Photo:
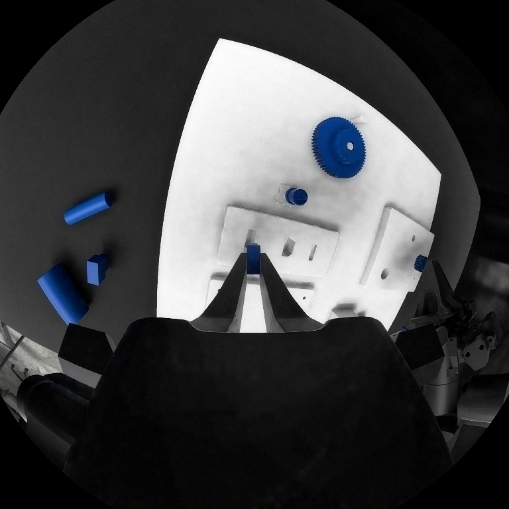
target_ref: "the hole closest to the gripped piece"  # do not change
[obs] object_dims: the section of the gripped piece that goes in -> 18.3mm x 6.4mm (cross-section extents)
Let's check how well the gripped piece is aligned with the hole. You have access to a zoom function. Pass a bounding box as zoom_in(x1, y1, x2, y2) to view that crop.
zoom_in(210, 210, 310, 310)
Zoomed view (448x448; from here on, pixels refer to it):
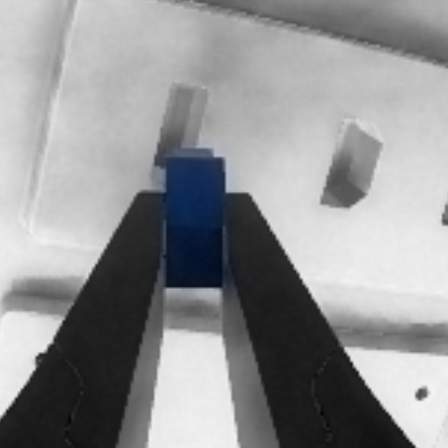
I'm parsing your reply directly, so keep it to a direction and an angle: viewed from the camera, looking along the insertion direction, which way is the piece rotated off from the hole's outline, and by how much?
counterclockwise 12°
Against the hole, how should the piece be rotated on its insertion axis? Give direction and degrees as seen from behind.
Clockwise 12°
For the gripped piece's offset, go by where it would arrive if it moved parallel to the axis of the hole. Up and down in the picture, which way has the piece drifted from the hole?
Down
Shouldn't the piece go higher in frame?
Yes
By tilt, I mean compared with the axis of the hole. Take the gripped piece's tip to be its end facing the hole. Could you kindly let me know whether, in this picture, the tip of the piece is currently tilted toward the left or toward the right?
The tip is tilted toward the right.
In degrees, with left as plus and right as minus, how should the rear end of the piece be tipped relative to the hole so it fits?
-13°
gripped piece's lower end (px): (191, 199)
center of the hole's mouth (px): (180, 134)
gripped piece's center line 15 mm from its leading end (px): (193, 230)
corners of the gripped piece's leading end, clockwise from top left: (174, 147), (212, 148), (208, 249), (172, 248)
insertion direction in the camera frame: [-0.25, -0.33, 0.91]
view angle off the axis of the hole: 20°
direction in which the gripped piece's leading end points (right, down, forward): [-0.02, -0.32, 0.95]
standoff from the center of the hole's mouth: 18.9 mm
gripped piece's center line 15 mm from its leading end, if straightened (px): (214, 231)
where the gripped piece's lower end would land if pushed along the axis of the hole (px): (168, 167)
